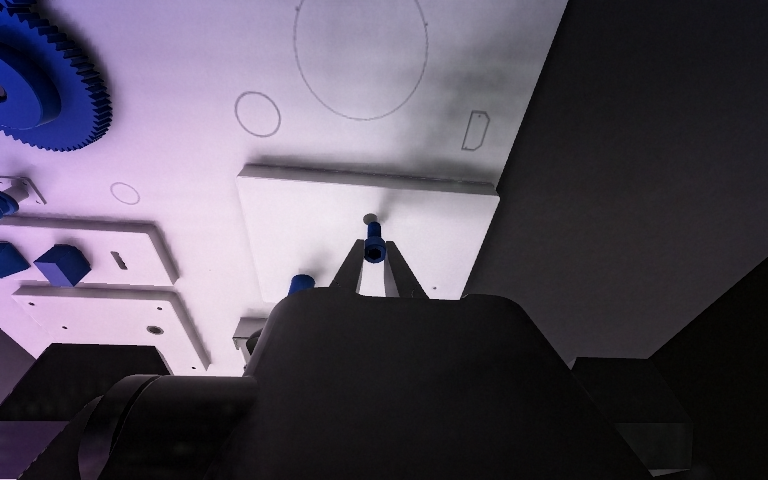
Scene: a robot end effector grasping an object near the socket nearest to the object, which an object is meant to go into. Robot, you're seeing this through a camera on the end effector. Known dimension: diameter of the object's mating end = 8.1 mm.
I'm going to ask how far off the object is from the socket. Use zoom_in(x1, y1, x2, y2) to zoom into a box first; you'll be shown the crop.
zoom_in(310, 180, 410, 280)
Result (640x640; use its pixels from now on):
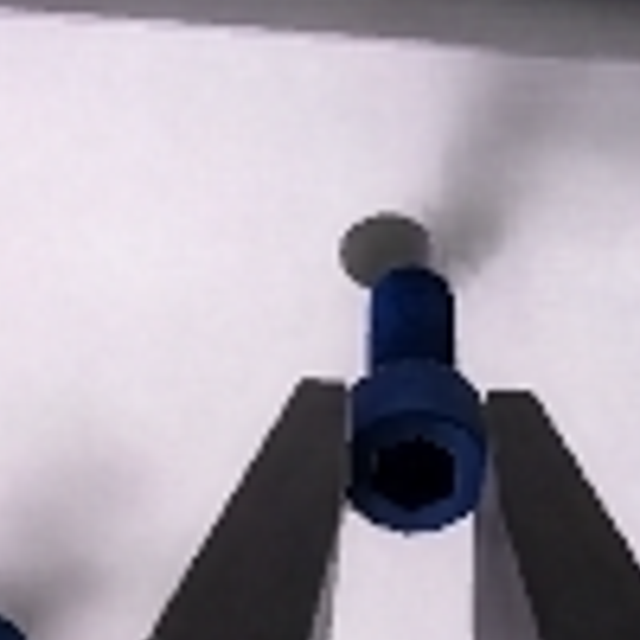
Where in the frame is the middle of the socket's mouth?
[388, 253]
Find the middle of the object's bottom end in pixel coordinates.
[411, 299]
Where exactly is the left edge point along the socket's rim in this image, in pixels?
[340, 254]
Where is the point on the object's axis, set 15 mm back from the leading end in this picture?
[412, 386]
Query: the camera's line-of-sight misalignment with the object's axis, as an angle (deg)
30
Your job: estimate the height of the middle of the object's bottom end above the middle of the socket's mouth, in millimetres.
4.1
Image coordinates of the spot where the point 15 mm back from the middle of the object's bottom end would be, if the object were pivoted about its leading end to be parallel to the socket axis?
[413, 400]
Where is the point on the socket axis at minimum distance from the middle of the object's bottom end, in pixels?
[388, 279]
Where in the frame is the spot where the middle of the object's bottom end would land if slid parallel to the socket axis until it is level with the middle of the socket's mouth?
[411, 274]
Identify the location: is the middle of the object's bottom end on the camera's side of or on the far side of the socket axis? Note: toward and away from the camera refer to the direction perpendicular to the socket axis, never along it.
far side
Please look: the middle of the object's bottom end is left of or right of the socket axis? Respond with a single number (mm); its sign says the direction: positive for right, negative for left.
2.2
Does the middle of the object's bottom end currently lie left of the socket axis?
no
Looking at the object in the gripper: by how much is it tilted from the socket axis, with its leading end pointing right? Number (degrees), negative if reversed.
0
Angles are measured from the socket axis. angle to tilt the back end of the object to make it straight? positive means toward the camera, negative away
-6°
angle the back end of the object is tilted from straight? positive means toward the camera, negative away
+6°
